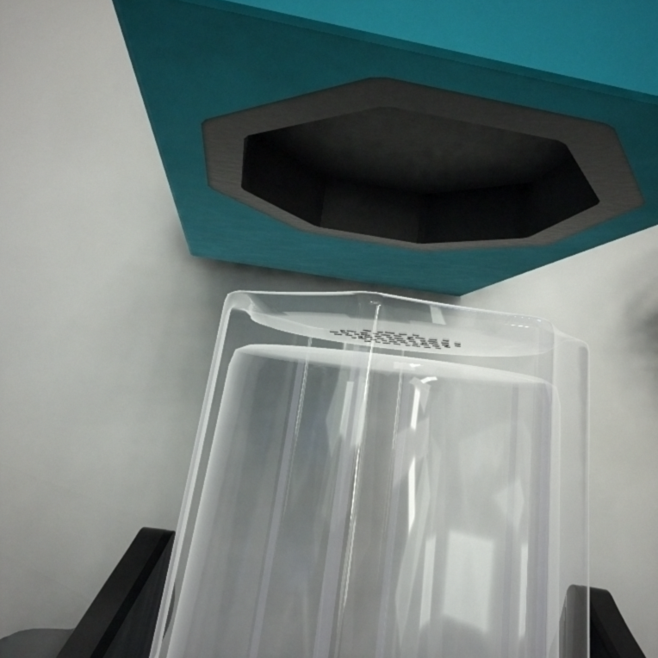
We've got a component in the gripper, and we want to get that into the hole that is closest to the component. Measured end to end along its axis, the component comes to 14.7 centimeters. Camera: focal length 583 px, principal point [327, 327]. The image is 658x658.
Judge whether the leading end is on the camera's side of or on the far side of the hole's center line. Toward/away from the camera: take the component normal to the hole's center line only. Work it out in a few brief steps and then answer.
Leading end at [396, 323], hole at [408, 195]
Gap along the axis ≈ 28.5 mm
Pushed straight in, it lands at [411, 182]
Its miss has a component of 12.5 px towards the camera
Scale that way ≈ 1.74 px/mm
Offset = 12.5 / 1.74 = 7.2 mm
Answer: camera's side

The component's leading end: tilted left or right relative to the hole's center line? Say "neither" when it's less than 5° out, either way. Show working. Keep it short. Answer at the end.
Leading end at [396, 323]
50 mm back along its center line: [366, 589]
If it were straight, that would be at [366, 590]
The difference has a component of 0.4 px left
At about 5.45 px/mm, that's 0.4 / 5.45 = 0.1 mm
Its tail end leans asin(0.1 / 50) = 0° that way
Answer: neither

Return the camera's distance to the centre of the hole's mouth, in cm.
12.8 cm

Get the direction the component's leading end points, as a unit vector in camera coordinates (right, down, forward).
[0.12, -0.99, 0.10]
